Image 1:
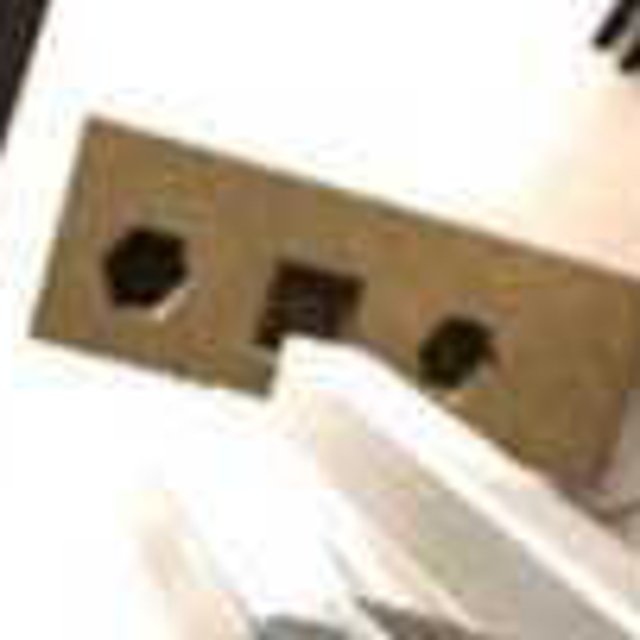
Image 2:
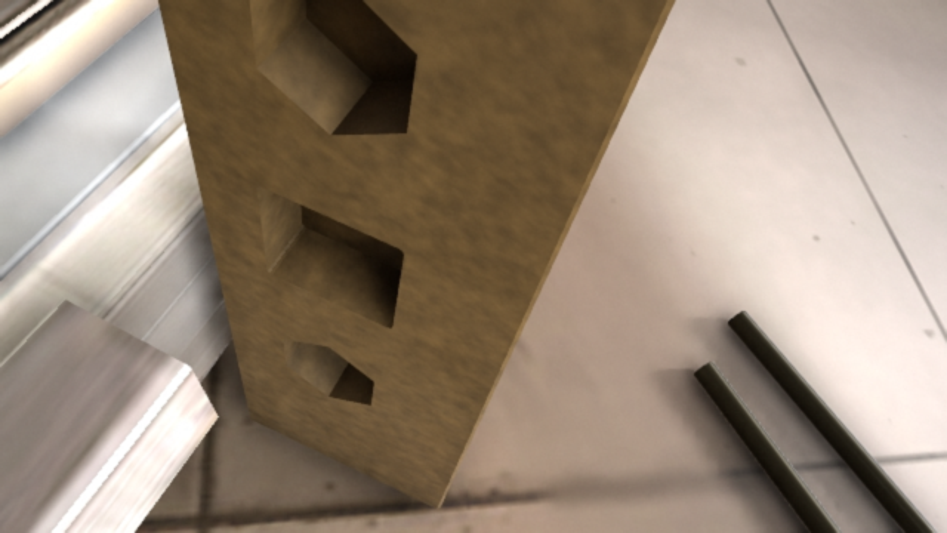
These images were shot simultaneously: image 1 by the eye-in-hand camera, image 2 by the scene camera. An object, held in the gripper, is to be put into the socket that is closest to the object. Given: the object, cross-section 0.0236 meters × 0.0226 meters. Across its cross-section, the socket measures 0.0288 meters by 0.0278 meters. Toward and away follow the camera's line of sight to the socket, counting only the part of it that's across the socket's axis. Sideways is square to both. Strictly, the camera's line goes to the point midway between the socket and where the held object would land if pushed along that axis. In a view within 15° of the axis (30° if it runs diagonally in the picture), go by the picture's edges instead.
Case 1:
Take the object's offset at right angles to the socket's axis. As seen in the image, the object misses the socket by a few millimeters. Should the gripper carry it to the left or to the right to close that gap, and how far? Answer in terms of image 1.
To the right, 6.6 mm
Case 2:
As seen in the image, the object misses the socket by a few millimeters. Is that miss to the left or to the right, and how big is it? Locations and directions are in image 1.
To the left, 6.6 mm
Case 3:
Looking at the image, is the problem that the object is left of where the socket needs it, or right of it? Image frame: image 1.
It's left of it.
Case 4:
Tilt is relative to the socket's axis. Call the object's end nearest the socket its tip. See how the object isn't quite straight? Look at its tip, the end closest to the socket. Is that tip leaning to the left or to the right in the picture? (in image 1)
Left
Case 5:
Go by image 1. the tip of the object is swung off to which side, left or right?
left
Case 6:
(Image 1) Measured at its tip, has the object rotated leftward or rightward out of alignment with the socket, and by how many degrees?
Leftward, 3.0°
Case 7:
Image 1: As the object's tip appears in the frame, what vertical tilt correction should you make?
Tip tilted down
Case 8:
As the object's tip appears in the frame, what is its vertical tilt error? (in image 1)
Tip tilted up
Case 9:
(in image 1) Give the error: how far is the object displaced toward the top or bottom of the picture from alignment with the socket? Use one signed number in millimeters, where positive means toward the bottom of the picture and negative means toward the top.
+14.2 mm
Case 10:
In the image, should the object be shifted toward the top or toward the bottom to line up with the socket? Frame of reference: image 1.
Toward the top
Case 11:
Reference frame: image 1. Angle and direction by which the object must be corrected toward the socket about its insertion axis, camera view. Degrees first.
1.6° clockwise
